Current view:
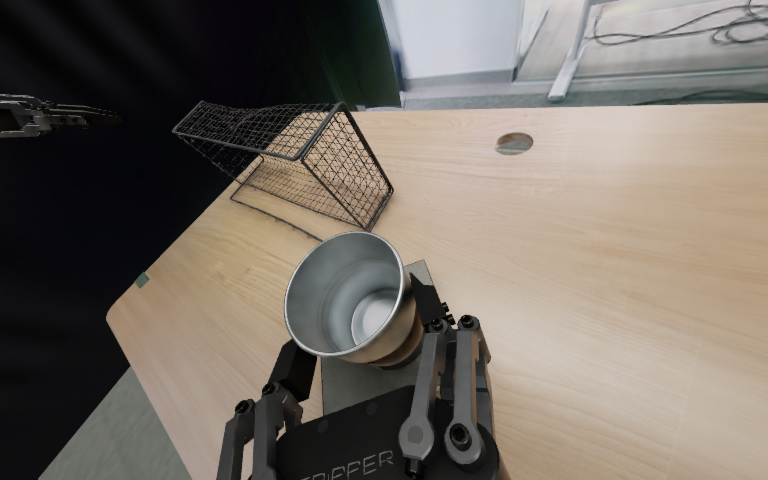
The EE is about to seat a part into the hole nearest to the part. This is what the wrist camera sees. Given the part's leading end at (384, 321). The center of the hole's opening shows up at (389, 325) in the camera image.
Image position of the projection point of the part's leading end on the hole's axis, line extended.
(385, 321)

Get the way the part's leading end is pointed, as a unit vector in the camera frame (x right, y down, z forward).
[0.32, 0.53, 0.79]

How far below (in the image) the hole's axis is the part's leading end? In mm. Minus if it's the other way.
1

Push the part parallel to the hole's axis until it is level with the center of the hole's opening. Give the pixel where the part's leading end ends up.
(389, 325)

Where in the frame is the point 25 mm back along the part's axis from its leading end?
(374, 313)

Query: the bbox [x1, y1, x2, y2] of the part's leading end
[348, 284, 424, 366]

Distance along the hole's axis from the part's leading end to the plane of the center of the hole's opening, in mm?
13 mm

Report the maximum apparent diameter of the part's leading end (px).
83

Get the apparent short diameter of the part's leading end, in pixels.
74
